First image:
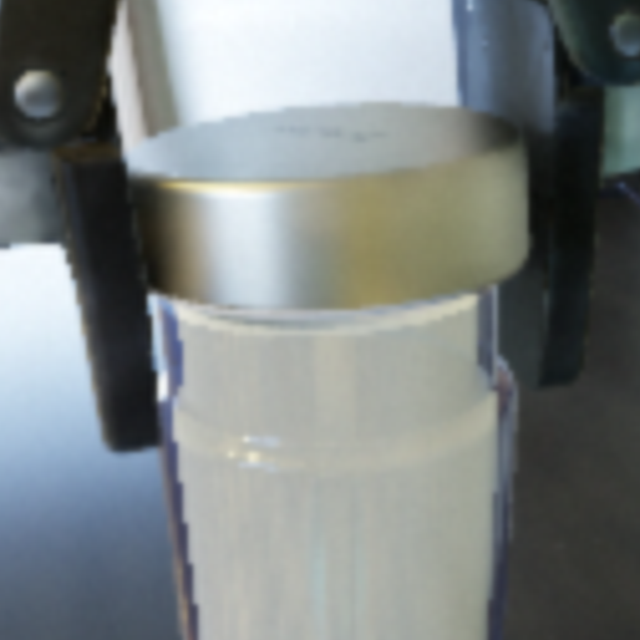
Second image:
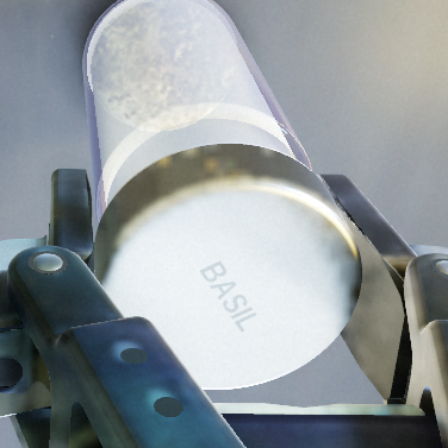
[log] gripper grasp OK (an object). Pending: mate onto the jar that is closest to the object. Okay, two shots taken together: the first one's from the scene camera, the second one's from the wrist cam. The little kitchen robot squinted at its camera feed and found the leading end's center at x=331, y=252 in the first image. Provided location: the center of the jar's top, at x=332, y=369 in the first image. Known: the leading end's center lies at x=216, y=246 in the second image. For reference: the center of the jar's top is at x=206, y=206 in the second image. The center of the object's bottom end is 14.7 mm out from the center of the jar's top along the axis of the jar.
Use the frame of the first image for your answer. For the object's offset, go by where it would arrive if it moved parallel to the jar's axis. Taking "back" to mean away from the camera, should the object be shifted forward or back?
back

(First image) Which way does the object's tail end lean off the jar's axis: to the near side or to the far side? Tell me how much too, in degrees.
far side, 1°

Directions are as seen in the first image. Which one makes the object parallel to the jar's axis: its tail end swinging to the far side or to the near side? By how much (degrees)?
near side, 1°
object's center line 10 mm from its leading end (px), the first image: x=322, y=166
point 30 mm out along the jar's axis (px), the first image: x=309, y=119
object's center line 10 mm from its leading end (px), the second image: x=226, y=282
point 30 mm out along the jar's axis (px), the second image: x=236, y=305
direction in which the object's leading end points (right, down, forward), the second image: [-0.04, -0.47, 0.88]
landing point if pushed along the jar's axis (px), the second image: x=202, y=203
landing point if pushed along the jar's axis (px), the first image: x=340, y=371
